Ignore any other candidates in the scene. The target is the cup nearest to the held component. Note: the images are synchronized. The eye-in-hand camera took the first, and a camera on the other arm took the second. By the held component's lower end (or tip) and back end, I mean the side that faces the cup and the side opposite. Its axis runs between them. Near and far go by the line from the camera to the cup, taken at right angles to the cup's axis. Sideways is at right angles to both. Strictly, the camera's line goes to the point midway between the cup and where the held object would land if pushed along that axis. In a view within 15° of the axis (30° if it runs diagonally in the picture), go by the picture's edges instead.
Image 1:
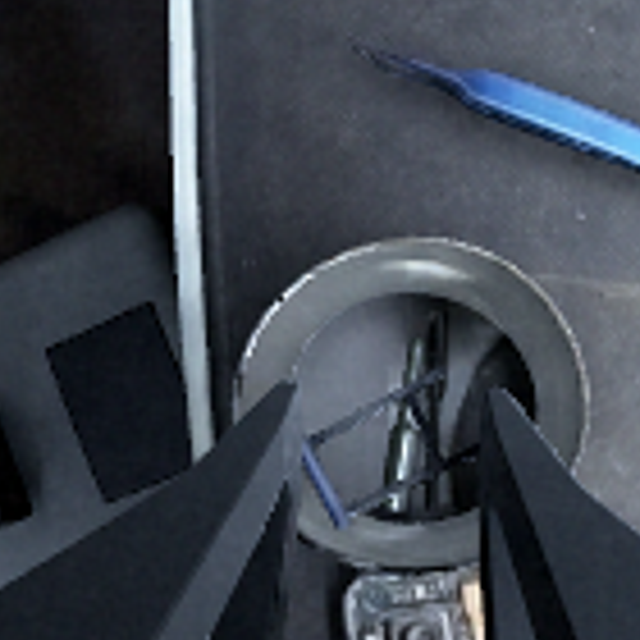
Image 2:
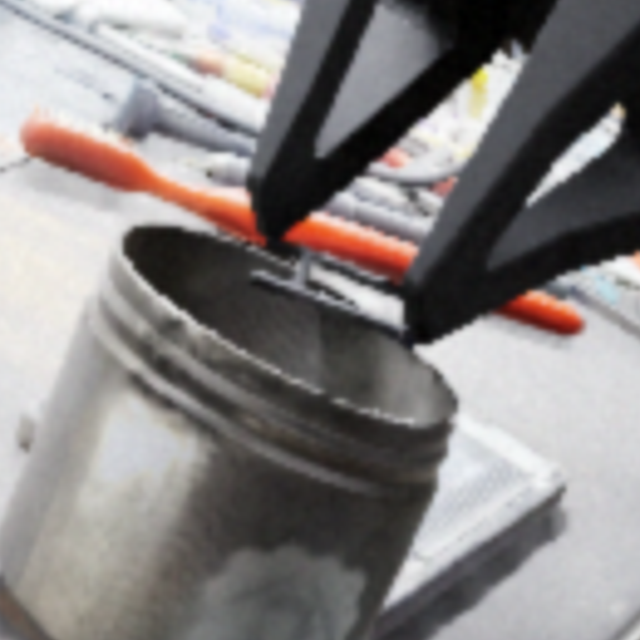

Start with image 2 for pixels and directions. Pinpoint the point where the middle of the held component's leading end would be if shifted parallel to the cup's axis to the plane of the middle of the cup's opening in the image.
[323, 325]
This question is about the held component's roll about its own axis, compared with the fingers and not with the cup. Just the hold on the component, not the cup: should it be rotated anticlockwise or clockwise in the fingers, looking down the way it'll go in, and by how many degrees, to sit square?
Clockwise, 30°
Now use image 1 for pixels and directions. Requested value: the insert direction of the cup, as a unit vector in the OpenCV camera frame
[0.02, 0.27, 0.96]
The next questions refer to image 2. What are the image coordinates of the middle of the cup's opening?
[289, 317]
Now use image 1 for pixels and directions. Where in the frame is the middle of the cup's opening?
[410, 407]
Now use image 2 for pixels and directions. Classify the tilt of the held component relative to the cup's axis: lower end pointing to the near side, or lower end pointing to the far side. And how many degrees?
12° to the far side
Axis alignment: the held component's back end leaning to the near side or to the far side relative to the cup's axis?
Near side
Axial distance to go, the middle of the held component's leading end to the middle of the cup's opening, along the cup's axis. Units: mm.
5 mm
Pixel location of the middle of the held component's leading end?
[335, 294]
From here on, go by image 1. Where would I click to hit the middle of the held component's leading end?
[391, 448]
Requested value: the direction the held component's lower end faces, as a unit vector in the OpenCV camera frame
[0.01, 0.47, 0.88]
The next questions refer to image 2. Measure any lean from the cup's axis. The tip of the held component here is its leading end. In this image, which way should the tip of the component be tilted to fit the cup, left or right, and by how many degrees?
Left, 5 degrees
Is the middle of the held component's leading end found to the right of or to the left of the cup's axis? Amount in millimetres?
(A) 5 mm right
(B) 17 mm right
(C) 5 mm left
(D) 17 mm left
A
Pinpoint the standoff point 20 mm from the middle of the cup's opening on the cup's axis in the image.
[334, 192]
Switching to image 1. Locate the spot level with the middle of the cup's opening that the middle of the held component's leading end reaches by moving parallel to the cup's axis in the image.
[392, 446]
